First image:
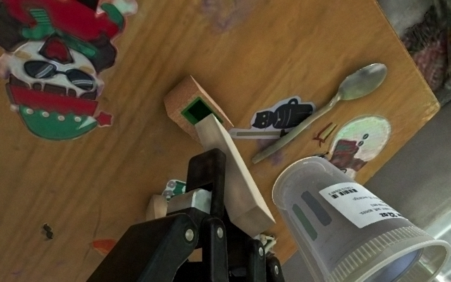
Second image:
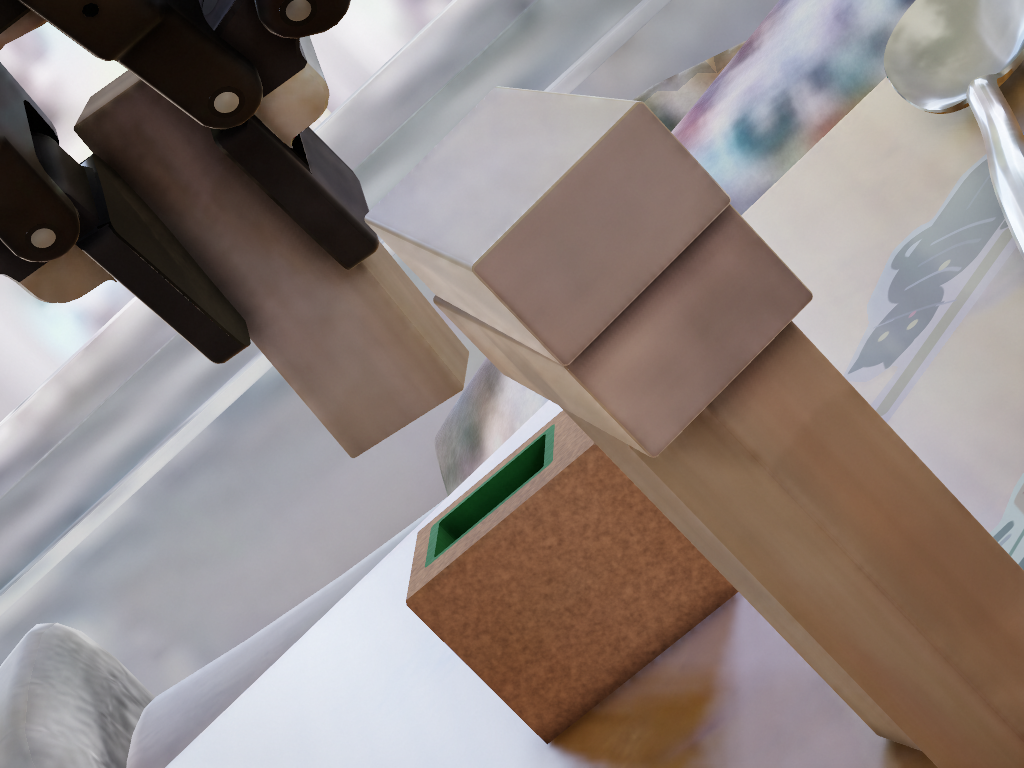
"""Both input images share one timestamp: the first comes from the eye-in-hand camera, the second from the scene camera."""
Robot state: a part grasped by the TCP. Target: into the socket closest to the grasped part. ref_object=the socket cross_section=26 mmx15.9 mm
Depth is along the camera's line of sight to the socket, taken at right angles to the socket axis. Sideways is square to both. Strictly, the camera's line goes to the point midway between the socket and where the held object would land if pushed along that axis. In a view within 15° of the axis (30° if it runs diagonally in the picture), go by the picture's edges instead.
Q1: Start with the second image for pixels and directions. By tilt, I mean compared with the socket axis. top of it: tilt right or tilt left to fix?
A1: left
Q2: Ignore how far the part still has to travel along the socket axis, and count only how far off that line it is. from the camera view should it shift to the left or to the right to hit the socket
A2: to the left
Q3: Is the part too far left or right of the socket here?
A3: right
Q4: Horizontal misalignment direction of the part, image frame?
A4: right
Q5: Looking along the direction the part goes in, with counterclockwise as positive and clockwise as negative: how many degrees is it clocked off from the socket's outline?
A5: -5°
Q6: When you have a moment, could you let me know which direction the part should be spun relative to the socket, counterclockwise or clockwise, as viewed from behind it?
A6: Counterclockwise
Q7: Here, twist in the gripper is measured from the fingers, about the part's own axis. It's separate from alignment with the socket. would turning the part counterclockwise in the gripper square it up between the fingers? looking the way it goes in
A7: yes
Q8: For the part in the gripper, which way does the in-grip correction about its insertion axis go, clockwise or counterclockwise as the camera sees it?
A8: counterclockwise
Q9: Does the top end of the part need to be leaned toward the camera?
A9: No
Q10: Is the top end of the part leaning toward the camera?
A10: Yes
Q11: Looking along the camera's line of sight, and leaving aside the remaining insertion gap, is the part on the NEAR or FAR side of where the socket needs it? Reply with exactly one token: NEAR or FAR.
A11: FAR
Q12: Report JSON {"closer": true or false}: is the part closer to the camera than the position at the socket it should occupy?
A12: {"closer": false}
